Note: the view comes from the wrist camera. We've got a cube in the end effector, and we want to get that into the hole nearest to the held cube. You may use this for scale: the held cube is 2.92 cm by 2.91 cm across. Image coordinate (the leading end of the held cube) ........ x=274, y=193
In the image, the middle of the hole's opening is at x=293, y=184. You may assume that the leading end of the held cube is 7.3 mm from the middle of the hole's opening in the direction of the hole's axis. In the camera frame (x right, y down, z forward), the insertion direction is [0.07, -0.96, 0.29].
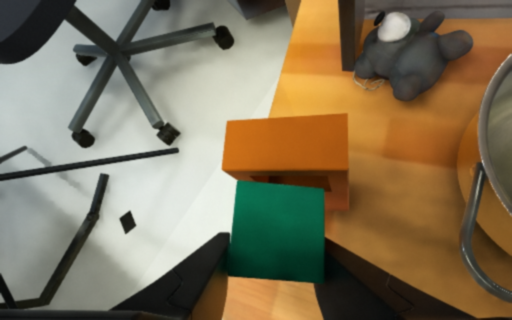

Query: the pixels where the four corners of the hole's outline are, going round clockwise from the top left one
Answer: x=248, y=175, x=327, y=175, x=331, y=191, x=268, y=190

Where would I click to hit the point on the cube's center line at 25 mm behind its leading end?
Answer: x=270, y=264

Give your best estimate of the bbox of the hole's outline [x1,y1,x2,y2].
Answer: [248, 175, 331, 191]

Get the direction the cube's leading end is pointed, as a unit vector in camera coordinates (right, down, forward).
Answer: [0.08, -0.94, 0.33]

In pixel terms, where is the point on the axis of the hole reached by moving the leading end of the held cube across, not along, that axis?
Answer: x=292, y=201

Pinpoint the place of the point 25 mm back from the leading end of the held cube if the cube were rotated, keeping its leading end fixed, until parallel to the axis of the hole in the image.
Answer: x=270, y=264

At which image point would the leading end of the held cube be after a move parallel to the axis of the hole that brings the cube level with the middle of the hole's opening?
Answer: x=275, y=174

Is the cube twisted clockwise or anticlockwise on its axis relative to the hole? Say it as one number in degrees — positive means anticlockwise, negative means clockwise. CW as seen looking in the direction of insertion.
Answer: -22

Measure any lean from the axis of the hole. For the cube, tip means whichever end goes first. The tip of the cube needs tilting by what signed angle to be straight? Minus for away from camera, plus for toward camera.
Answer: +3°

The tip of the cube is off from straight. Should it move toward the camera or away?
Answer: toward

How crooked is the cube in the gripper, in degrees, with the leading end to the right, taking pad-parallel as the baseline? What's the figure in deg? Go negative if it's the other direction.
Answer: 3

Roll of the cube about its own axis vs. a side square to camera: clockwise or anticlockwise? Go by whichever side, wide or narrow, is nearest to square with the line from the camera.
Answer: Clockwise

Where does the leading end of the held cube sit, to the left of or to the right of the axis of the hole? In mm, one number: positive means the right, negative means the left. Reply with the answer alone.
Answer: -7.2

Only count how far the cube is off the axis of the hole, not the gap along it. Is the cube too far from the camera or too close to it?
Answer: Too close to the camera, by 15.9 mm.

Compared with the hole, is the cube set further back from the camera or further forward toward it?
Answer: Further forward
